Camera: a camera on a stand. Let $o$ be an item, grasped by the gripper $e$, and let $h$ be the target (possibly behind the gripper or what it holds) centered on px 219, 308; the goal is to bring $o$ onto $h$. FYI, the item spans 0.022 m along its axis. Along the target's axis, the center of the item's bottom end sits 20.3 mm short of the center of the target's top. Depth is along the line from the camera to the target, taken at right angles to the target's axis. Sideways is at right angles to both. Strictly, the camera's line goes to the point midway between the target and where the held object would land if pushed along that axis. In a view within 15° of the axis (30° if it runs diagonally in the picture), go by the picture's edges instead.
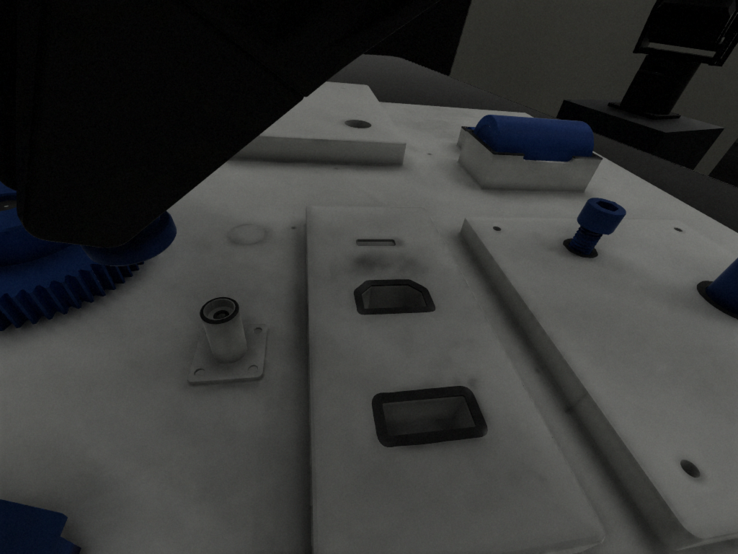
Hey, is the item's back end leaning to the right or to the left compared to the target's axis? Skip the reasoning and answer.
left

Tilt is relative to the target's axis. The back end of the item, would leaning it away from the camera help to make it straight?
Yes

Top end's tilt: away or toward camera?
toward

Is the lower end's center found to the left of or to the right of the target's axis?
left

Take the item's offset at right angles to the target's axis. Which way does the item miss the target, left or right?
left

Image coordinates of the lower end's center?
(134, 240)

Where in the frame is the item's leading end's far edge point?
(129, 220)

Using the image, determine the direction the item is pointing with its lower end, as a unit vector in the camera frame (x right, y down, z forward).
[-0.04, 0.71, 0.71]

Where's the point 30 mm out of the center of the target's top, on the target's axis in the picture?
(186, 187)

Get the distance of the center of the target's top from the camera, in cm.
8.5 cm

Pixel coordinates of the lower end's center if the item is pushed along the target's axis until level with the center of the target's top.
(167, 317)
